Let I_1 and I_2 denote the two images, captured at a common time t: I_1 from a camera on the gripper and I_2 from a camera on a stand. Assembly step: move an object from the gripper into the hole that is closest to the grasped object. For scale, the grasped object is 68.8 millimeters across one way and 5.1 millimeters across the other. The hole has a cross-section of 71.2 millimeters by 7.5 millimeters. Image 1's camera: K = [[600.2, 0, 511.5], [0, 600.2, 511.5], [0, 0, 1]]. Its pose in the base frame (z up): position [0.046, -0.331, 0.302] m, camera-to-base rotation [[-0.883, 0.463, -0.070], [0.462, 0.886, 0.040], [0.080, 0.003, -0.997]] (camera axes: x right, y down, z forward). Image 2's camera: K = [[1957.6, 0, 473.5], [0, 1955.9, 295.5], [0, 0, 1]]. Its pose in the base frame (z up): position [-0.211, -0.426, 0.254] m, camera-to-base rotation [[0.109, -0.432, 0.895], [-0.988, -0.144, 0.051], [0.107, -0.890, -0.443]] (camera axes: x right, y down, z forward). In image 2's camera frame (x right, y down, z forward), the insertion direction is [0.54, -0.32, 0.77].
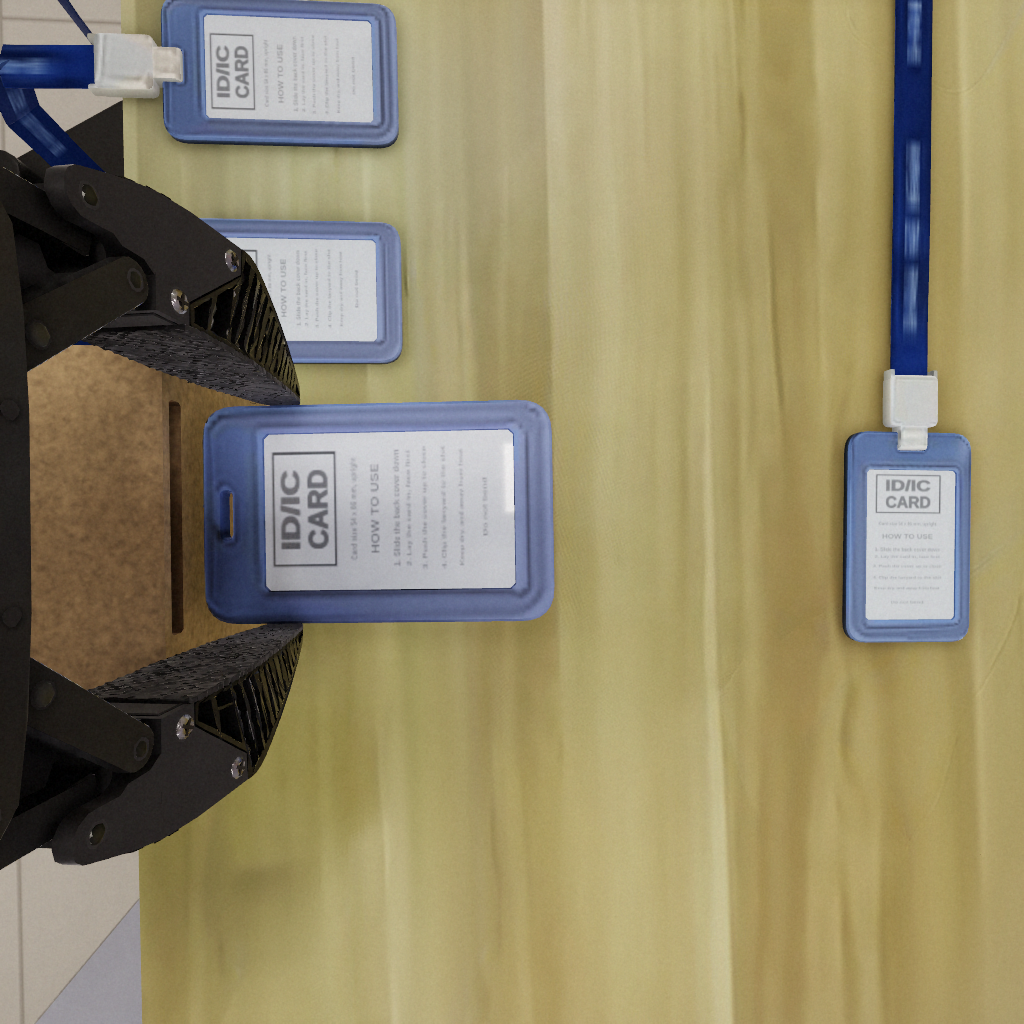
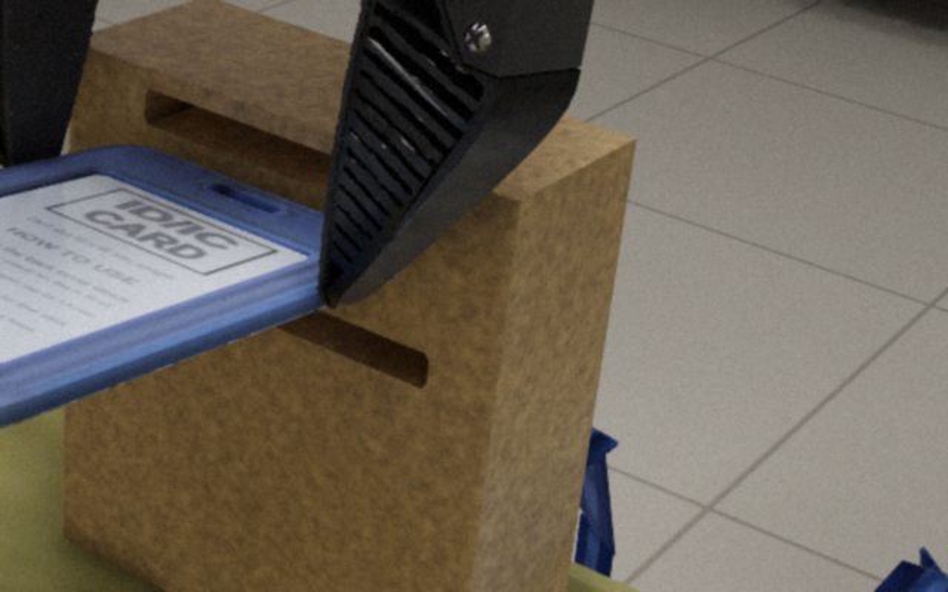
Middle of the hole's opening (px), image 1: [176, 517]
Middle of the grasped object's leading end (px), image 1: [206, 515]
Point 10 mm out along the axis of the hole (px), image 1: [210, 517]
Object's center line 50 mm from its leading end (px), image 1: [361, 513]
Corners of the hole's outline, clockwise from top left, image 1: [168, 398], [180, 403], [183, 631], [172, 636]
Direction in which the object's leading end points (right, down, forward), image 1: [-1.00, 0.02, 0.04]
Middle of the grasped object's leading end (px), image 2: [268, 203]
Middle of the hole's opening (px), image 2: [288, 158]
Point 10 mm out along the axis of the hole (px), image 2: [254, 172]
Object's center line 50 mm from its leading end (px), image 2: [84, 257]
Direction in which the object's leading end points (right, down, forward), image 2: [0.52, -0.22, 0.82]
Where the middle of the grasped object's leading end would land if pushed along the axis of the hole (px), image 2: [287, 195]
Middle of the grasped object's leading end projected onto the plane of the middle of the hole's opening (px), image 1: [187, 515]
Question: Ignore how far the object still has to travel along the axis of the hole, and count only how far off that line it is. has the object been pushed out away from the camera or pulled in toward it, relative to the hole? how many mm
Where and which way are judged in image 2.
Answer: pushed out away from the camera, 4 mm
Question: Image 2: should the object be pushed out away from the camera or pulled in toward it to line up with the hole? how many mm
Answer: pulled in toward the camera, 4 mm
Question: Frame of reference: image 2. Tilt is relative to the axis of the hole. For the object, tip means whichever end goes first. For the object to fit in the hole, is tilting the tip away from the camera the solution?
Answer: No
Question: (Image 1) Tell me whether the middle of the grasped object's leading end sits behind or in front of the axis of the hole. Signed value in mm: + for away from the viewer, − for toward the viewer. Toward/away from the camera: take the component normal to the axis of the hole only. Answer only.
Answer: 7
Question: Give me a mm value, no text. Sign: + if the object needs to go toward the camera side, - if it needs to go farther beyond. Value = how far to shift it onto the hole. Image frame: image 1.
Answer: 7
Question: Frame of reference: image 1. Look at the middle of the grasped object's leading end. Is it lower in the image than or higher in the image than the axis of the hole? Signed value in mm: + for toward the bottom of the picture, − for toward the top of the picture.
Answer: 0
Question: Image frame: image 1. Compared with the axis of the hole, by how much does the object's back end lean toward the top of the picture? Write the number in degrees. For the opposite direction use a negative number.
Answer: 0
